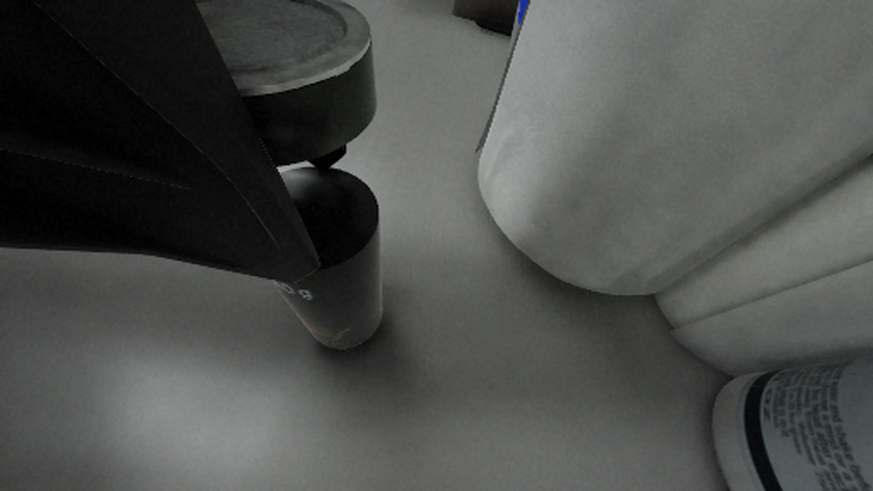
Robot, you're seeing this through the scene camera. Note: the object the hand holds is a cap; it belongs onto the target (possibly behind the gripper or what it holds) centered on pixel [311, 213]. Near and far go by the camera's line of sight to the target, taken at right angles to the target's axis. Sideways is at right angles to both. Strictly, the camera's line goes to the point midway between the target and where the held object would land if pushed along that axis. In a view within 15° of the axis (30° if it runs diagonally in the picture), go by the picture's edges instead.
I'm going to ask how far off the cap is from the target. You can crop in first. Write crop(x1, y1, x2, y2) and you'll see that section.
crop(90, 0, 460, 370)
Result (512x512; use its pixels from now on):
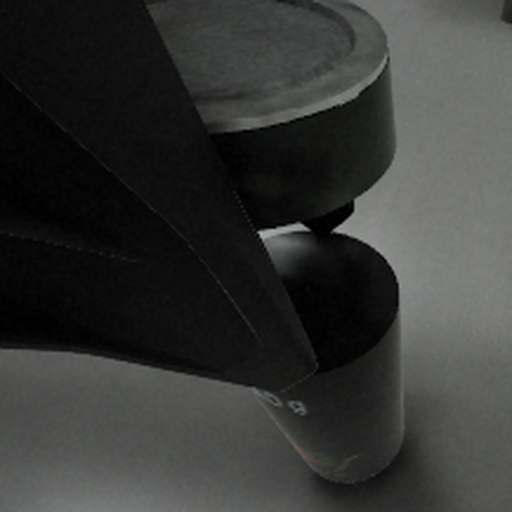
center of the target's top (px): (306, 294)
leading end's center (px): (254, 139)
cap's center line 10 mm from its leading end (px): (225, 61)
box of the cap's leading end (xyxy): [88, 75, 396, 233]
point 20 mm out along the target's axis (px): (282, 225)
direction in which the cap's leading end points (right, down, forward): [-0.09, 0.57, 0.82]
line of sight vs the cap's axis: 62 degrees
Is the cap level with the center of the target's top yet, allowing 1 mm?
no
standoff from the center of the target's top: 36 mm
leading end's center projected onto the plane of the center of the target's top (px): (308, 294)
